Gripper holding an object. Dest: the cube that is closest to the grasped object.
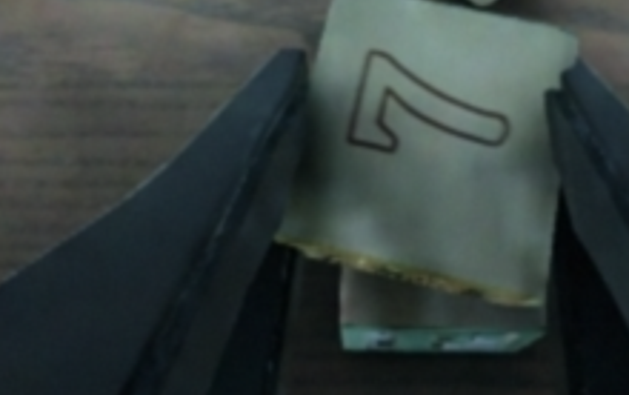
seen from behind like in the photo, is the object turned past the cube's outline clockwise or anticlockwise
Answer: clockwise
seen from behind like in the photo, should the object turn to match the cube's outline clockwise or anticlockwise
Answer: anticlockwise
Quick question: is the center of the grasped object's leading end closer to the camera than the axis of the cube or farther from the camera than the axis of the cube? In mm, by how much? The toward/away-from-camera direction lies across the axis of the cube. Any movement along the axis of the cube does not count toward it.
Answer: farther, 4 mm
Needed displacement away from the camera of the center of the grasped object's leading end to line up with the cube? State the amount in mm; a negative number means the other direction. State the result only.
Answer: -4
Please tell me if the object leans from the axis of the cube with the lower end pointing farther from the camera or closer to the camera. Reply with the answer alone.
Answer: farther
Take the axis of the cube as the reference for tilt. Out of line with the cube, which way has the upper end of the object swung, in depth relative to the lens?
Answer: Toward the lens
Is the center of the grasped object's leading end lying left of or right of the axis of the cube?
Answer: left
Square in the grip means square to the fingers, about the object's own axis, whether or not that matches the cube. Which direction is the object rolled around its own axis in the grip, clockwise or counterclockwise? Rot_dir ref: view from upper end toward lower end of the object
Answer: clockwise
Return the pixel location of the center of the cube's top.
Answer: [443, 218]
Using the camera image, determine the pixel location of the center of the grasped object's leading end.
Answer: [422, 171]
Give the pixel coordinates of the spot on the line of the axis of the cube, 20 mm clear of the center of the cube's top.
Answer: [458, 178]
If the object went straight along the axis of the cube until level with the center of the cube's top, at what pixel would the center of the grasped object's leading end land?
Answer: [420, 179]
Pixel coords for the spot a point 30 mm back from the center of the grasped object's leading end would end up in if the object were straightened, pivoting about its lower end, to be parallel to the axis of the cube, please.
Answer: [441, 91]
